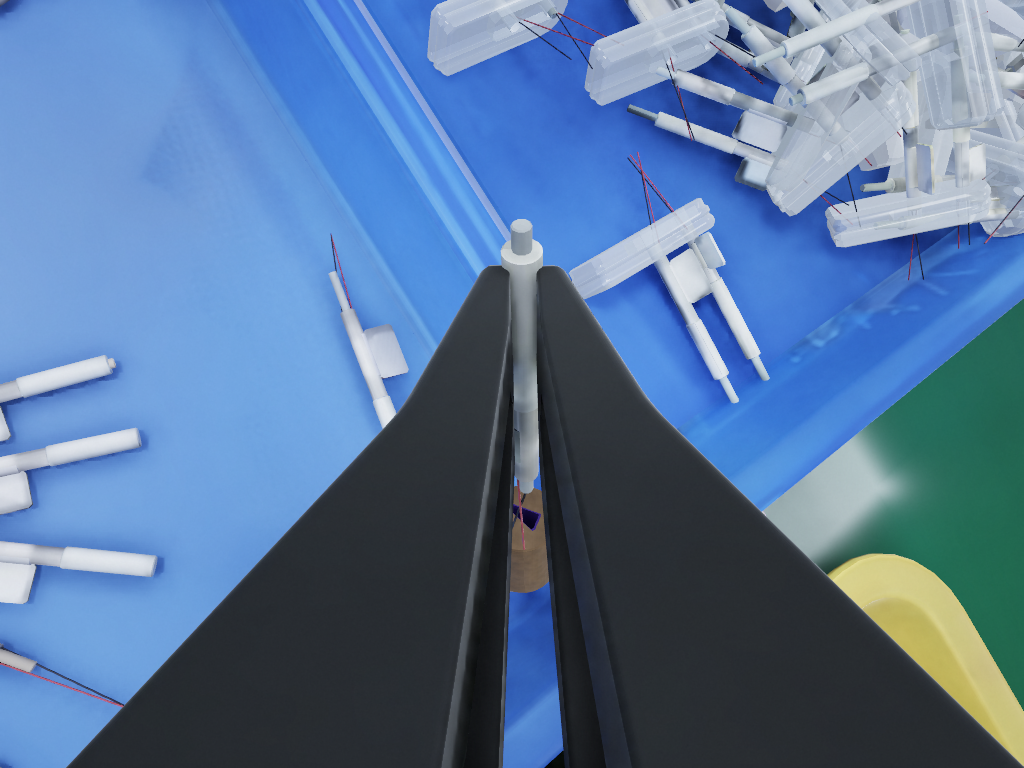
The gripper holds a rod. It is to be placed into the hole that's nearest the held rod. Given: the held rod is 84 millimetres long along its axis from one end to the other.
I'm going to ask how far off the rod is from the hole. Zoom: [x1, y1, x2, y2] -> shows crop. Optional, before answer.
[450, 490, 610, 650]
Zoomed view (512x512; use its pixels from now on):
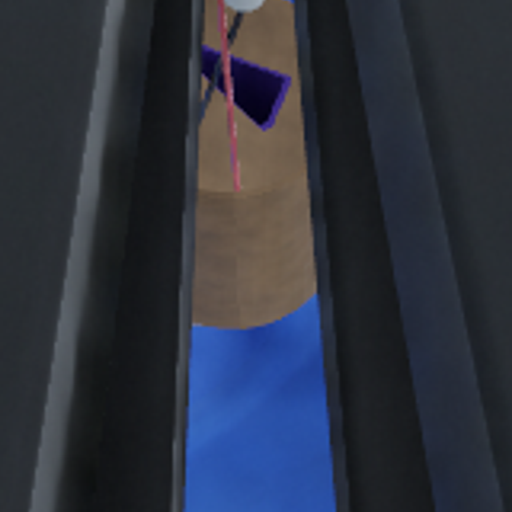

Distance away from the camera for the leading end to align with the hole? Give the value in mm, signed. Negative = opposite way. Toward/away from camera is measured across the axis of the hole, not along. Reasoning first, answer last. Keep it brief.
Leading end at (209, 178), hole at (227, 85)
Gap along the axis ≈ 2.8 mm
Pushed straight in, it lands at (210, 199)
Its miss has a component of 112.7 px towards the camera
Scale that way ≈ 13.49 px/mm
Offset = 112.7 / 13.49 = 8.4 mm
Final answer: 8.4

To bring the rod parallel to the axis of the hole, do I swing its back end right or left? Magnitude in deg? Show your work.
Leading end at (209, 178)
10 mm back along its center line: (205, 103)
If it were straight, that would be at (204, 101)
The difference has a component of 0.6 px right
At about 16.36 px/mm, that's 0.6 / 16.36 = 0.0 mm
Its back end leans asin(0.0 / 10) = 0° that way
Final answer: 0°

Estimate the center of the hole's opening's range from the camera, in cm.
15.6 cm
